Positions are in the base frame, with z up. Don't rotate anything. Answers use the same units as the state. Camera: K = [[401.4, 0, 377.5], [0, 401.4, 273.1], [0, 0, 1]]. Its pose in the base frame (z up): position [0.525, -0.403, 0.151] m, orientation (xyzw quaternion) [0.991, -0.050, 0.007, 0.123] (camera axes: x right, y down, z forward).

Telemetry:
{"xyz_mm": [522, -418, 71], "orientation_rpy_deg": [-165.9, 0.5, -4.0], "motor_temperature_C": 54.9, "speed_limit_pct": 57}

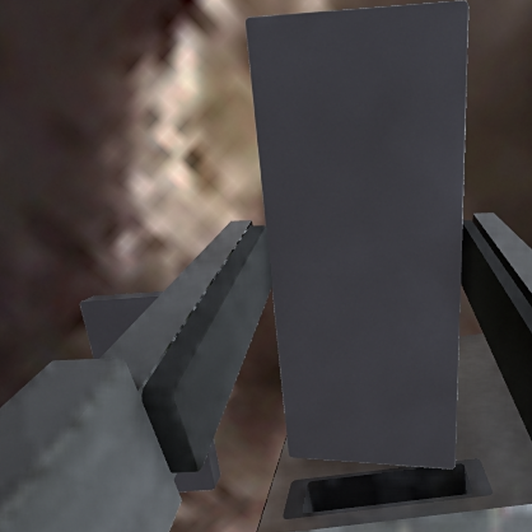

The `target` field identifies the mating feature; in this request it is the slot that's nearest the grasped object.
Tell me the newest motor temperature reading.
54.9 C
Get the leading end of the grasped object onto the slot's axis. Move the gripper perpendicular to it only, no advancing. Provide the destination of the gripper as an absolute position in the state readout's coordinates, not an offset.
[524, -418, 73]
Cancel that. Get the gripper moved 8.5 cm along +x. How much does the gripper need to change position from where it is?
[85, 0, 0]
